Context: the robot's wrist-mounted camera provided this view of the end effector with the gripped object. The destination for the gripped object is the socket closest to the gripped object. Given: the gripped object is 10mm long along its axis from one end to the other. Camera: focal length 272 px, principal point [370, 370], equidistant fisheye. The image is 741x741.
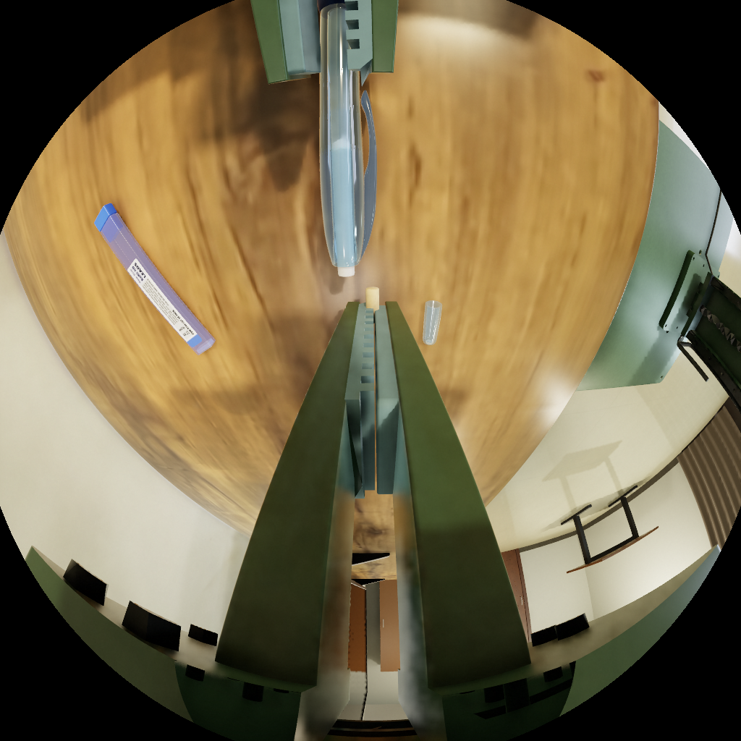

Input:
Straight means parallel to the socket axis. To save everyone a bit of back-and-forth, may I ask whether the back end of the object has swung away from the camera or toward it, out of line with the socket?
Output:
Toward
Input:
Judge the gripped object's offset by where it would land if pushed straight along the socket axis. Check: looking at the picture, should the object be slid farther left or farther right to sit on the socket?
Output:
Farther left
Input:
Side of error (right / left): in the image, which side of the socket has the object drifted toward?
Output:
Right
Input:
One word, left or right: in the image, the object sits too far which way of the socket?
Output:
right
